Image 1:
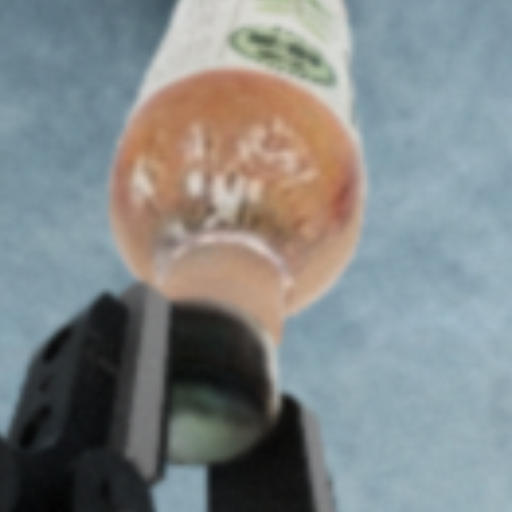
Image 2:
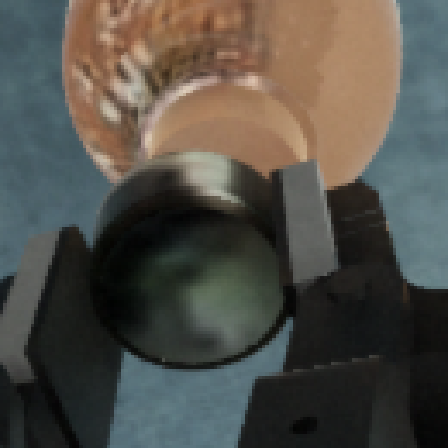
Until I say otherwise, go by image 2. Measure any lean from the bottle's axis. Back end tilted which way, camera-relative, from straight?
Toward the camera.
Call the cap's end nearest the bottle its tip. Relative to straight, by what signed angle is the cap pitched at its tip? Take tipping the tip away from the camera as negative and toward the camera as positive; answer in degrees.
-3°
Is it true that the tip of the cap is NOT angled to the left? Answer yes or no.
no
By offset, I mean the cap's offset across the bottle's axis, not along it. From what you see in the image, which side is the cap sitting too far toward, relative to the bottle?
The left
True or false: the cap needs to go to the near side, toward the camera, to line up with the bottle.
True
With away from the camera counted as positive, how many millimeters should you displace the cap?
-1.6 mm
